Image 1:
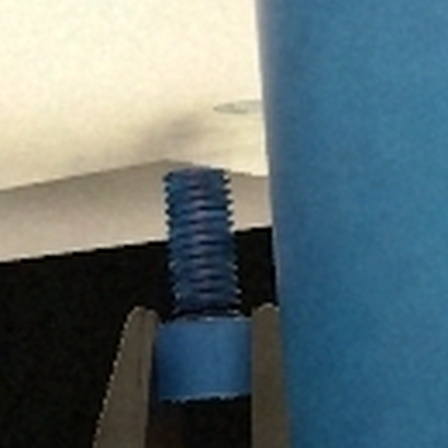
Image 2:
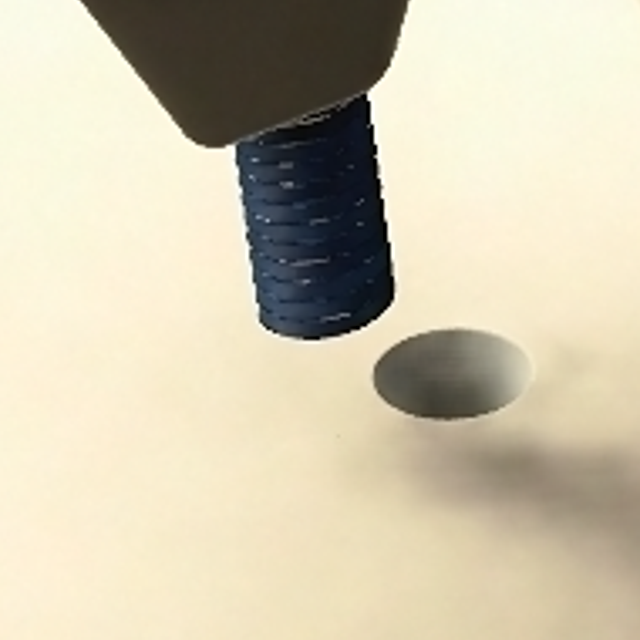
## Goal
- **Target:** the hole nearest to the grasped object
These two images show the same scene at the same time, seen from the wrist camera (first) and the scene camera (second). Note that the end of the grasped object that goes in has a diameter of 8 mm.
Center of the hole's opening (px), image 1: (249, 108)
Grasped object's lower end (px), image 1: (196, 175)
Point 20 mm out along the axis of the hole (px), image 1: (261, 268)
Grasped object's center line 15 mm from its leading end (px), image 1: (206, 303)
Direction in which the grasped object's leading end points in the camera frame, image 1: [-0.07, -0.94, 0.32]
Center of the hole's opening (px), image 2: (453, 371)
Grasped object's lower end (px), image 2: (327, 303)
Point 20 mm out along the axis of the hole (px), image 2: (434, 83)
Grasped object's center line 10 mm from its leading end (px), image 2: (306, 155)
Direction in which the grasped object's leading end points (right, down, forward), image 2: [0.13, 0.83, 0.54]
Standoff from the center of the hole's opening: 8.9 mm
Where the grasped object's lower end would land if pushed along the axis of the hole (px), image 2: (336, 430)
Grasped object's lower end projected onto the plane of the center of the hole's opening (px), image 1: (191, 103)
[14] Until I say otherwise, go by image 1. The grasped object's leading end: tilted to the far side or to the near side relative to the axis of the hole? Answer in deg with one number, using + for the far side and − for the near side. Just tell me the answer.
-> +4
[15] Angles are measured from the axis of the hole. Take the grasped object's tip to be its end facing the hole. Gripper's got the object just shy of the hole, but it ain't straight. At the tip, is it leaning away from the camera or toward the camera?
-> Away
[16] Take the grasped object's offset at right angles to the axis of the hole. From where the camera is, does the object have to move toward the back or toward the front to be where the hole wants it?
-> back
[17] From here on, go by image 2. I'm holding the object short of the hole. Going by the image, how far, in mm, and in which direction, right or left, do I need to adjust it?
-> 7.0 mm, right
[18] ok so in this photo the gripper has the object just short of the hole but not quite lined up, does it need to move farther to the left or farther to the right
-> farther to the right
